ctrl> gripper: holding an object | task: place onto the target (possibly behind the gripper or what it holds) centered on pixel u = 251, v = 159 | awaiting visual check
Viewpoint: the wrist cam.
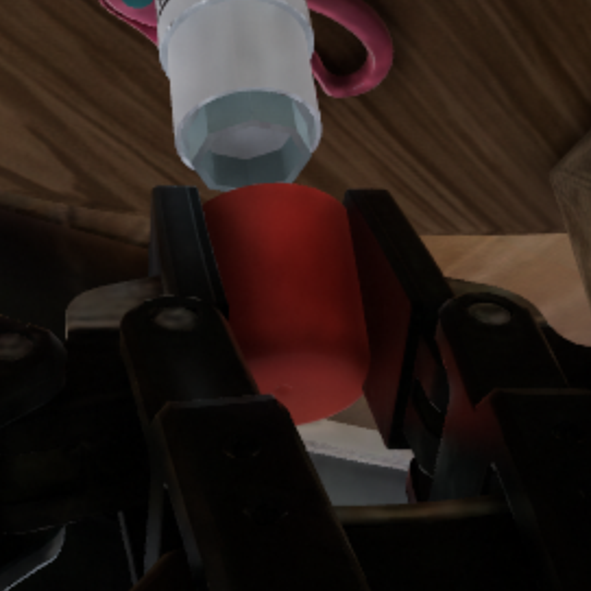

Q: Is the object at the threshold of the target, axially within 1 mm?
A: no
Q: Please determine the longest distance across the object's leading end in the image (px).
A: 174
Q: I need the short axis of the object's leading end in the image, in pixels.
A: 100
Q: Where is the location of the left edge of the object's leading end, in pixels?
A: (178, 246)
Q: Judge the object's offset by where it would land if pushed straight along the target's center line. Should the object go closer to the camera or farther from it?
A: Closer
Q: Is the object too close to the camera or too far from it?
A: Too far
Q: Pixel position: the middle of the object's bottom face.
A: (265, 235)
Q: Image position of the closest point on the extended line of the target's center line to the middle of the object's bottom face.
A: (259, 226)
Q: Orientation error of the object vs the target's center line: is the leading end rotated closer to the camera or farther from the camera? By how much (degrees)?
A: 0°
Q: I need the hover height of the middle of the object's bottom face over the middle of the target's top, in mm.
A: 12.9
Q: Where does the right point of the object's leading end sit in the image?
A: (351, 224)
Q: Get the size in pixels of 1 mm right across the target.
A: 6.4
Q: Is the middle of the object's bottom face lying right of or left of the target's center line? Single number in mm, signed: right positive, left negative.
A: 0.6
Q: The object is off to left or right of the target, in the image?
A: Right
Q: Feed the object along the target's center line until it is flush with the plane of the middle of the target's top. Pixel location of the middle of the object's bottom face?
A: (256, 169)
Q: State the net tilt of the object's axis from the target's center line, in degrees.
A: 0
